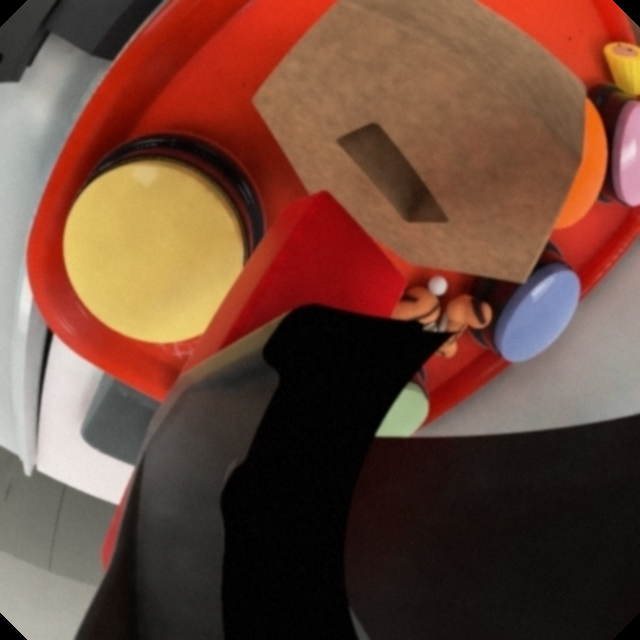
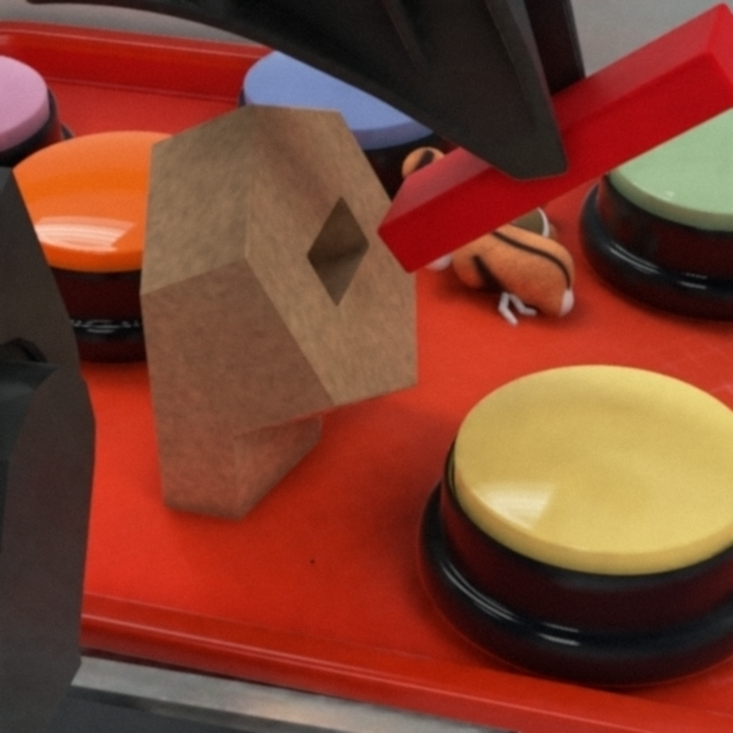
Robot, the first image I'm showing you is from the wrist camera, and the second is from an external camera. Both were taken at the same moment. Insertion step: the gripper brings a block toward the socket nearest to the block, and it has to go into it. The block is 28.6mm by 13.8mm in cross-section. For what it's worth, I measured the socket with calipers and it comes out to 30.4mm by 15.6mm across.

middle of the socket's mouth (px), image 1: (394, 179)
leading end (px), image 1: (351, 240)
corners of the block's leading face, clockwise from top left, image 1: (287, 201), (327, 185), (411, 280), (368, 279)
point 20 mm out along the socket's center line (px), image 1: (350, 242)
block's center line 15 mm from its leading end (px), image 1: (317, 299)
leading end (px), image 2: (406, 225)
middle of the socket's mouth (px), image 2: (339, 250)
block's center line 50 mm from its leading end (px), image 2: (578, 133)
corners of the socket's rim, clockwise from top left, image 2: (341, 194), (370, 244), (337, 308), (305, 256)
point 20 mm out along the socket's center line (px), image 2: (408, 226)
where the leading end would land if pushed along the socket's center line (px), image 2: (338, 249)
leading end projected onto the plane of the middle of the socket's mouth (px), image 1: (394, 179)

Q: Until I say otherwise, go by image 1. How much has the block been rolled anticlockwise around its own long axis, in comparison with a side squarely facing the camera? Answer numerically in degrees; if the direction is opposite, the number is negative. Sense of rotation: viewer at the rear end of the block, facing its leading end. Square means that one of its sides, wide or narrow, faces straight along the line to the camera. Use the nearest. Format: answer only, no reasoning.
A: -32

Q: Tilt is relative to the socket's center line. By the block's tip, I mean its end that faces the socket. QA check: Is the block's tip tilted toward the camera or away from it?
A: The tip is tilted 8° away from the camera.

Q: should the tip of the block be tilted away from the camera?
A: no

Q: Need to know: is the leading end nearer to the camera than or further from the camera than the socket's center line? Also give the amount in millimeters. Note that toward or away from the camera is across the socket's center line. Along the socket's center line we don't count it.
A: nearer, 0.2 mm

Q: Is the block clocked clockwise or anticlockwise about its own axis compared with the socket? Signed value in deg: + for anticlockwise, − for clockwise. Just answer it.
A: -1

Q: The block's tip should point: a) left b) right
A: b

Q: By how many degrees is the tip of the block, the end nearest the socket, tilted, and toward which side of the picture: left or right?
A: 4° to the left

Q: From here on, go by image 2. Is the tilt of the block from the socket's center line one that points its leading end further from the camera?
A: yes

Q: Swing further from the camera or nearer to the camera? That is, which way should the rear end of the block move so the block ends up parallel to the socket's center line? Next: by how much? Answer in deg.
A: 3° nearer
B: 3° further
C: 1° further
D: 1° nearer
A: B
